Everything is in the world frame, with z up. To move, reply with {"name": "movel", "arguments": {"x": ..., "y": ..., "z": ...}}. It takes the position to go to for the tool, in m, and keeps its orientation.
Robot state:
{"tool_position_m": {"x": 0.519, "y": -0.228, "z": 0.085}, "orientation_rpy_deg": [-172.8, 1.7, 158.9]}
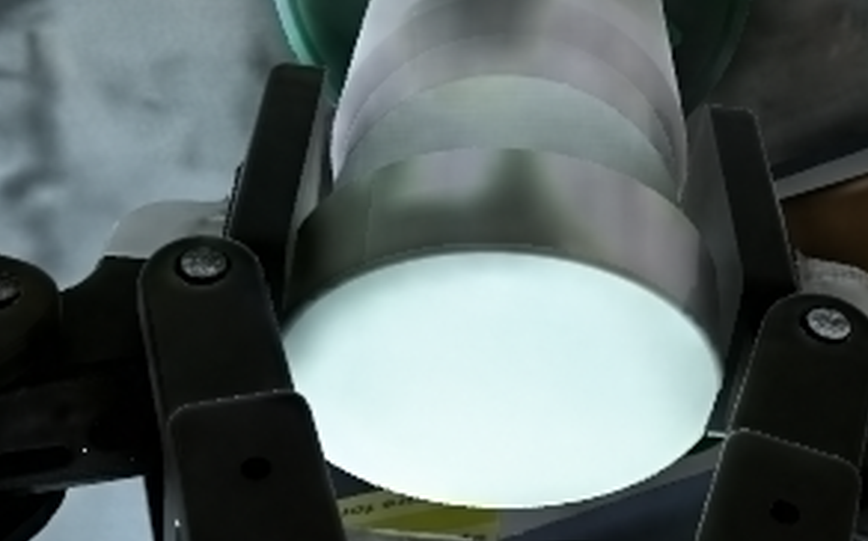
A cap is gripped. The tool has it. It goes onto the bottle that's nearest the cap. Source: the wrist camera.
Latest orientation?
[-172.8, 1.7, 158.9]

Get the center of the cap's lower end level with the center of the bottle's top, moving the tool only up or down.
{"name": "movel", "arguments": {"x": 0.519, "y": -0.228, "z": 0.073}}
